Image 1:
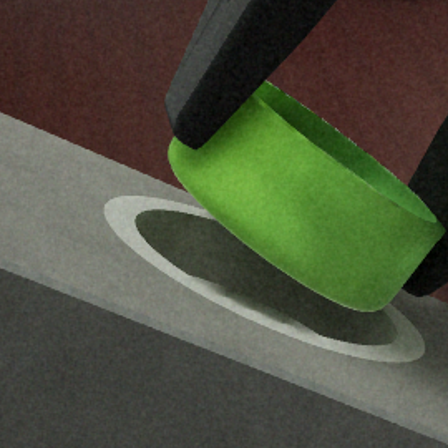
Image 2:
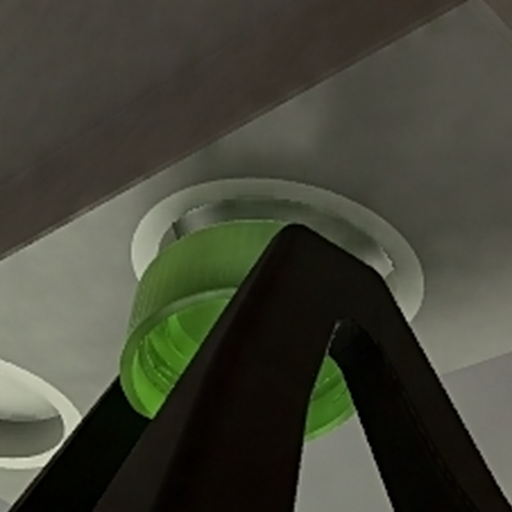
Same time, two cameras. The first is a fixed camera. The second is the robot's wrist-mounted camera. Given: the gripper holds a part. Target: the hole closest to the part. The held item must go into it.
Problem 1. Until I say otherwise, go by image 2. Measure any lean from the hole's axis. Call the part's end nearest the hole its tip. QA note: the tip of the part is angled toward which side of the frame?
Left
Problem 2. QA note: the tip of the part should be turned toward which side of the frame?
Right
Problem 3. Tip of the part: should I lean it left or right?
Right.
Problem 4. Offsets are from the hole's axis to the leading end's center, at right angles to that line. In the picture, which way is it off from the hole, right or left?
left
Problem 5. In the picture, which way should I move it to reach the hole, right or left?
right
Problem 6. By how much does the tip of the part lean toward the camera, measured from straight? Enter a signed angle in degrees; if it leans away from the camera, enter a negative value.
-8.9°
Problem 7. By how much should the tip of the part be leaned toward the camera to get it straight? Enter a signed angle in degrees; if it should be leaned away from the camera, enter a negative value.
8.9°
